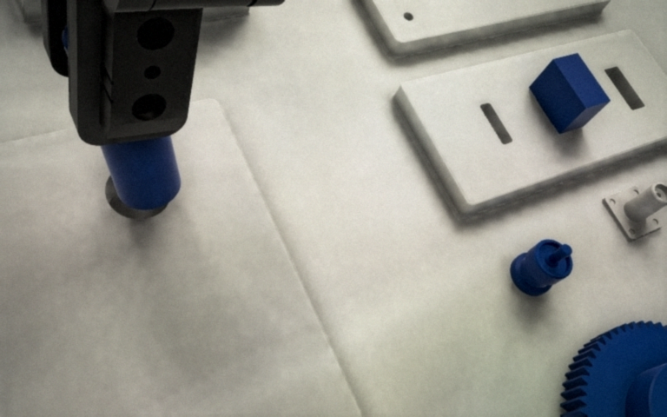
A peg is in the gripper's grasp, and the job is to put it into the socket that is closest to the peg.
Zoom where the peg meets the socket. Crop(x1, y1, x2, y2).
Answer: crop(60, 70, 230, 240)
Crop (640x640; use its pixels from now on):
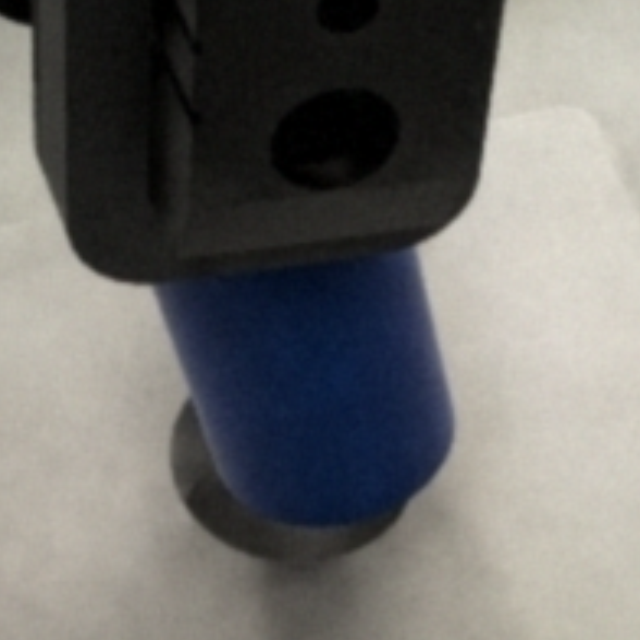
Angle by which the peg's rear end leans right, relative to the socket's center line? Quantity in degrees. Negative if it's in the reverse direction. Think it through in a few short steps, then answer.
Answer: Bottom at x=336, y=436
10 mm back along its center line: x=308, y=339
If it were straight, that would be at x=342, y=362
The difference has a component of 35.3 px left
At about 16.08 px/mm, that's 35.3 / 16.08 = 2.2 mm
Its rear end leans asin(2.2 / 10) = 13° that way, so its bottom points right
Final answer: -13
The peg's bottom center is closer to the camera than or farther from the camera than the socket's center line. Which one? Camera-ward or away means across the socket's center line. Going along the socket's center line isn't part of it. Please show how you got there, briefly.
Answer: Bottom at x=336, y=436, socket at x=296, y=453
Gap along the axis ≈ 7.3 mm
Pushed straight in, it lands at x=332, y=486
Its miss has a component of 30.5 px closer to the camera
Scale that way ≈ 12.6 px/mm
Offset = 30.5 / 12.6 = 2.4 mm
Final answer: closer
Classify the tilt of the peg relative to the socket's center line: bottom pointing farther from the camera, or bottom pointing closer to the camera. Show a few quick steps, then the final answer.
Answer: If it were straight, the peg would be seen about 29° from end-on
It's seen about 40° from end-on
Its rear end leans 40 - 29 = 11° farther from the camera, so its bottom points closer to the camera
Final answer: closer
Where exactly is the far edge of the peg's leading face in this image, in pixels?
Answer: x=346, y=346
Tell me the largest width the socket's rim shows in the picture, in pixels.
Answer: 248 px
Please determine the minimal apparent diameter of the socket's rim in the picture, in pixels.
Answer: 210 px
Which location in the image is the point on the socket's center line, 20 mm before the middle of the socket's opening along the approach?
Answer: x=303, y=304
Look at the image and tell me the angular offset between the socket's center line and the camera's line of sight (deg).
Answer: 28 degrees
